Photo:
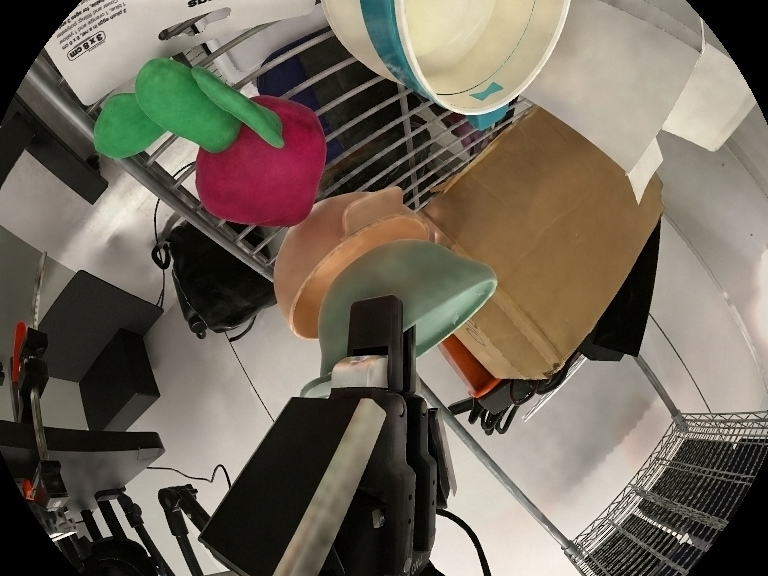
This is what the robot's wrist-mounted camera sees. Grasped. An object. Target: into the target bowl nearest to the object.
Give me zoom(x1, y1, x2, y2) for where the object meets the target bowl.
zoom(230, 130, 490, 390)
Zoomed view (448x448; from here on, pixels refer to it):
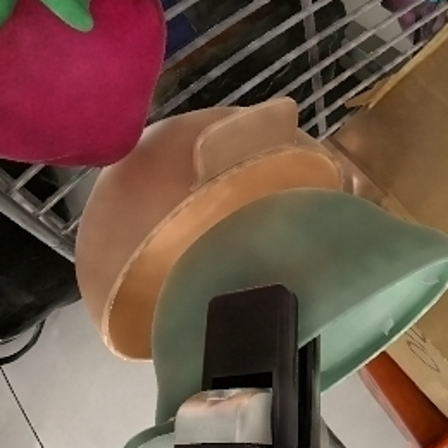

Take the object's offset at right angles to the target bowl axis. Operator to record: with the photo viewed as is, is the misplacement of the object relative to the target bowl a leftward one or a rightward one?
Rightward

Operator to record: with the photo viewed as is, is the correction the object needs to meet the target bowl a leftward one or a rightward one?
Leftward

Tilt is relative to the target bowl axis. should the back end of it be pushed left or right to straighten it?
right

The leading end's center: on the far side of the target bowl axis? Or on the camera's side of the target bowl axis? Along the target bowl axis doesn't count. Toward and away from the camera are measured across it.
camera's side

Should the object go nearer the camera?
No

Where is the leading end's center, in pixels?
[248, 259]

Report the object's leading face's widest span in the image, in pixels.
207

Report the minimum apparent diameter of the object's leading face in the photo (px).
85

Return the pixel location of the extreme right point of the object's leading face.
[332, 200]

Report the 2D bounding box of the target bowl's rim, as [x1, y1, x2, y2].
[108, 152, 339, 357]

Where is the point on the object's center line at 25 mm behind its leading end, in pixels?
[284, 311]

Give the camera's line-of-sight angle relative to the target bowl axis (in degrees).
66.7

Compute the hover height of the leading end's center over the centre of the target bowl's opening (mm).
6.7

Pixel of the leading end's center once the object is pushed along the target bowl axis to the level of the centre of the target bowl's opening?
[238, 247]

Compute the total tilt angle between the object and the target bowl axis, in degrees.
5.6
